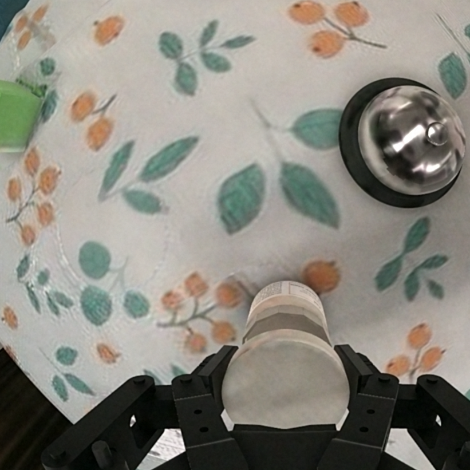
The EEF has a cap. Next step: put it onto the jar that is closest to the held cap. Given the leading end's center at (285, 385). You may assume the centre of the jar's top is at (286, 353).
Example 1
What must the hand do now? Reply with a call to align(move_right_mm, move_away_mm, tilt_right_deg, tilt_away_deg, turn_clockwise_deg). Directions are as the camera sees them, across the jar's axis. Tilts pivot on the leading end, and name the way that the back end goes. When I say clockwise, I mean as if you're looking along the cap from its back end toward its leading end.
align(-0.1, 0.2, 0, 9, 0)
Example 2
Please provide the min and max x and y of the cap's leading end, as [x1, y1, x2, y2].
[226, 328, 345, 431]
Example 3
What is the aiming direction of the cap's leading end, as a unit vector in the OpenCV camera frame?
[0.02, -0.21, 0.98]
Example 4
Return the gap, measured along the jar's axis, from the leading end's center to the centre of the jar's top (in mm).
27 mm
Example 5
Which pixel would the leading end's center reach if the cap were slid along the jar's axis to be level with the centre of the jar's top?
(286, 352)
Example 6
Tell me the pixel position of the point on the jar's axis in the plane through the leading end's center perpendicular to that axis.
(285, 385)
